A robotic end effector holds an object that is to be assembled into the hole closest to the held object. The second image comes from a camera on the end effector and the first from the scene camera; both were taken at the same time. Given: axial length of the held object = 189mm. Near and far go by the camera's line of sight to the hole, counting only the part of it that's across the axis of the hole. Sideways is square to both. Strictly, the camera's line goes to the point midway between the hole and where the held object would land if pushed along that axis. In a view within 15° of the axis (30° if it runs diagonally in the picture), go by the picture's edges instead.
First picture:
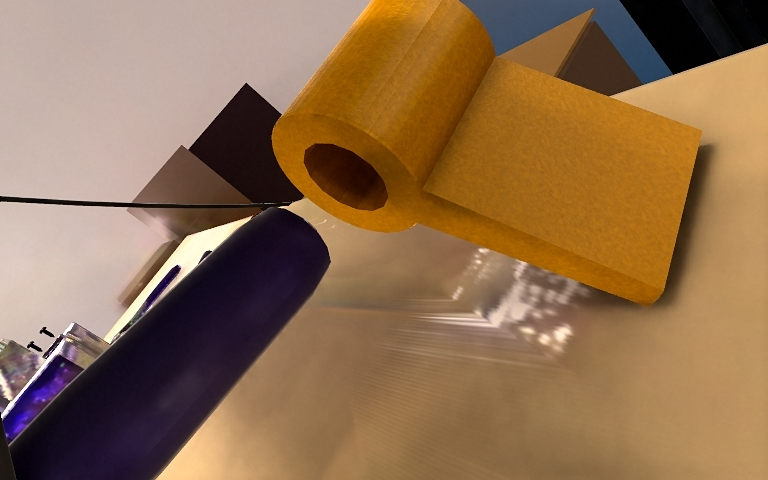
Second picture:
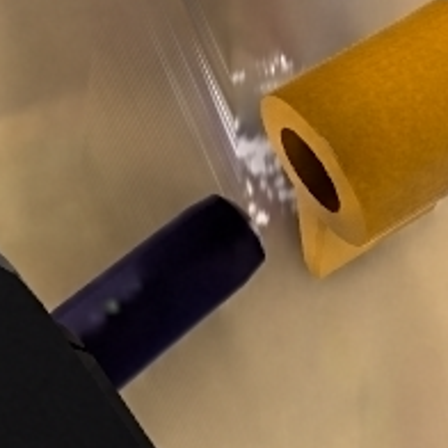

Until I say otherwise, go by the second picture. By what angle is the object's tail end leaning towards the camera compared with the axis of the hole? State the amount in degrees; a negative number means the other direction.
8
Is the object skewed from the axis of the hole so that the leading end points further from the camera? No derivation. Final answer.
yes
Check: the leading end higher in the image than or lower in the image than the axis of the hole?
lower
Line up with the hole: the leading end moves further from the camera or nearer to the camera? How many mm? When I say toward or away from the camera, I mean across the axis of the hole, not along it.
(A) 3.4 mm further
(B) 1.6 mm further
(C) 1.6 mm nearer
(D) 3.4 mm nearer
B
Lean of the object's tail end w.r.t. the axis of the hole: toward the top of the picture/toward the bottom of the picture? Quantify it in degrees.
down, 7 degrees
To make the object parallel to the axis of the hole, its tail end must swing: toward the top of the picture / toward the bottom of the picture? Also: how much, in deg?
up, 7 degrees
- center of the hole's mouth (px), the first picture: (345, 178)
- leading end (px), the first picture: (301, 234)
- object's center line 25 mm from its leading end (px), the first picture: (229, 311)
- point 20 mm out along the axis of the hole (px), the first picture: (306, 239)
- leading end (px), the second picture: (245, 221)
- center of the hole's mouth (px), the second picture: (308, 169)
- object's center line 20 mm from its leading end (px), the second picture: (179, 272)
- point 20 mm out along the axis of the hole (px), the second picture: (240, 209)
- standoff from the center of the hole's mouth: 20.9 mm
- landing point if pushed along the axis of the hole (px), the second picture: (317, 179)
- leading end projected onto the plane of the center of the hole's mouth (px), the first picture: (343, 170)
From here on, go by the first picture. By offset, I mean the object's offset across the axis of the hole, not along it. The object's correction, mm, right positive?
1.6 mm
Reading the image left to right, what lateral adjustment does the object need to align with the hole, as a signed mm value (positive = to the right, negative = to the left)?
+1.6 mm
